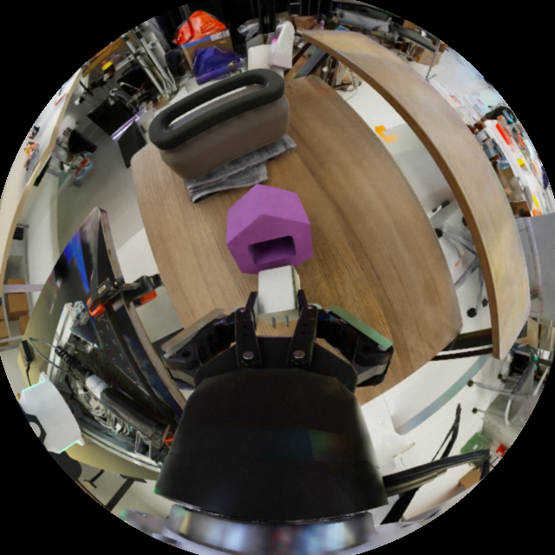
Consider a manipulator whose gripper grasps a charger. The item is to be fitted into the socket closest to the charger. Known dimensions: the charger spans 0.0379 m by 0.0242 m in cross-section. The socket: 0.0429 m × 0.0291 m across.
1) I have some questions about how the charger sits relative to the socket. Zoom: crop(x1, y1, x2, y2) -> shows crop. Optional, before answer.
crop(220, 210, 370, 360)
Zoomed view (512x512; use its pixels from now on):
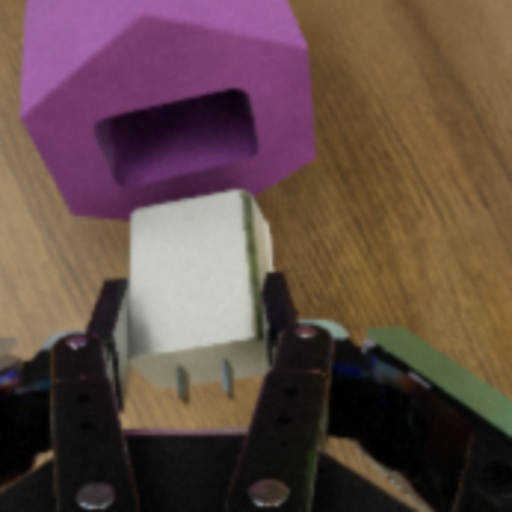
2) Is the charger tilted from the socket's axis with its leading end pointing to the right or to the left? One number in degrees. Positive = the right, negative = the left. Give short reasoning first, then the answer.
Leading end at (200, 220)
50 mm back along its center line: (204, 372)
If it were straight, that would be at (230, 370)
The difference has a component of 25.8 px to the left
At about 3.83 px/mm, that's 25.8 / 3.83 = 6.7 mm
Its rear end leans asin(6.7 / 50) = 8° that way, so its leading end points to the right
=> 8
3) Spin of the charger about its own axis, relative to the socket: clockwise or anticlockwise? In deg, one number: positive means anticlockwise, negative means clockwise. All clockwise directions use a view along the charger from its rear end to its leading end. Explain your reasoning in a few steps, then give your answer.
Across its leading end, its midline runs from (142, 233) to (261, 206)
Matched to the socket, that would run from (139, 227) to (263, 212)
So it's rolled about 9° anticlockwise
=> 9
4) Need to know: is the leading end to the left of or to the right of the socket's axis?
Right
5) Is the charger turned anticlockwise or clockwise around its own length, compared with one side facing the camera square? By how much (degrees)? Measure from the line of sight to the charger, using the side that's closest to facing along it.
18° anticlockwise
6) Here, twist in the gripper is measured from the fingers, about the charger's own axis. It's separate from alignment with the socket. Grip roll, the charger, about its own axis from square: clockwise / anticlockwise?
Anticlockwise
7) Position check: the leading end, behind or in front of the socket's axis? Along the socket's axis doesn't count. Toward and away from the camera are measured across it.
Behind
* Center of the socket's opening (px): (179, 139)
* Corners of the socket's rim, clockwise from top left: (88, 122), (248, 83), (260, 156), (118, 189)
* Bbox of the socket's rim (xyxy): [88, 83, 260, 189]
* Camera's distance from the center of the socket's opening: 18.7 cm
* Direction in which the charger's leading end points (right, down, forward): [-0.01, -0.80, 0.59]
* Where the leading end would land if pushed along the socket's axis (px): (196, 202)
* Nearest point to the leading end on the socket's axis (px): (182, 158)
